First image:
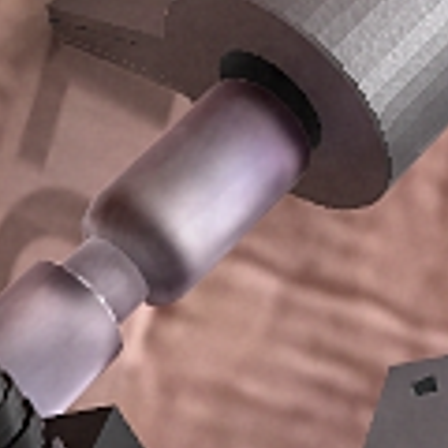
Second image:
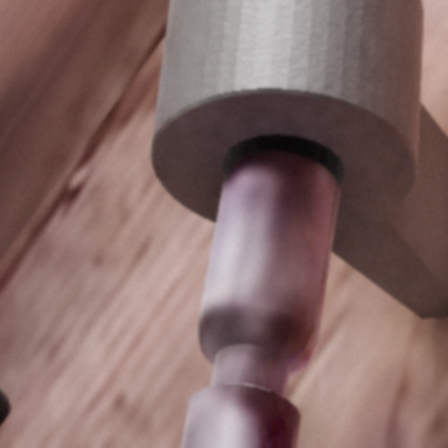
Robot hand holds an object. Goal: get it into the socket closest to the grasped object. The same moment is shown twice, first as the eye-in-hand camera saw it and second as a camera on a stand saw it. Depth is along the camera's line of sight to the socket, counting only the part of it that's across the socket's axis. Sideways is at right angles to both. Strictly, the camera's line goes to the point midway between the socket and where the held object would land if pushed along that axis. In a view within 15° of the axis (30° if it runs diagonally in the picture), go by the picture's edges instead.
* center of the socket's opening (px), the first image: [269, 102]
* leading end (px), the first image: [263, 125]
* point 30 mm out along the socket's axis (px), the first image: [129, 238]
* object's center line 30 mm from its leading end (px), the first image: [124, 259]
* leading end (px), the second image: [283, 182]
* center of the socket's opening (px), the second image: [283, 169]
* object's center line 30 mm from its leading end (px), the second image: [253, 353]
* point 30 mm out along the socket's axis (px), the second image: [268, 340]
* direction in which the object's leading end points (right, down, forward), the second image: [0.13, -0.81, 0.57]
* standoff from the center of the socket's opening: 3.5 mm
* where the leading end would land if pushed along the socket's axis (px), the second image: [284, 162]
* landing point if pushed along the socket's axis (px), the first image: [278, 110]

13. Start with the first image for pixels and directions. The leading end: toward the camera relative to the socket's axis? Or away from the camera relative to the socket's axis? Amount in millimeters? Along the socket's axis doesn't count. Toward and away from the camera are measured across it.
toward, 0.2 mm

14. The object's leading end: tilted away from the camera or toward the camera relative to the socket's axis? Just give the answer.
away

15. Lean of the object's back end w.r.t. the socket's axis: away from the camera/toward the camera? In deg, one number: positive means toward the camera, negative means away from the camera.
4

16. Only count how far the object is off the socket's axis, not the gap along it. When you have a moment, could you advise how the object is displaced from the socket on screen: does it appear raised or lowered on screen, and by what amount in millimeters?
Lowered, 1.8 mm

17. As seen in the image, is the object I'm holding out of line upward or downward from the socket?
downward

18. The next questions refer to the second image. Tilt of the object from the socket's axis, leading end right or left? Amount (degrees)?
right, 4 degrees
